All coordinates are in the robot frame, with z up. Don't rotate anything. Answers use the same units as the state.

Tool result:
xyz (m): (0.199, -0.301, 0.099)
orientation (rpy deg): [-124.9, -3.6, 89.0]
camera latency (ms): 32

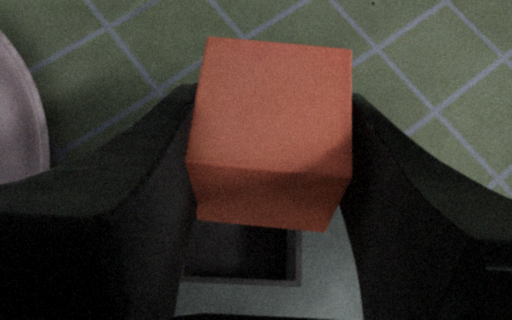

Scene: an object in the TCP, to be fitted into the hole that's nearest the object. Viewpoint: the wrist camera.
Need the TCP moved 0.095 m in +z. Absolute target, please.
(0.199, -0.301, 0.194)
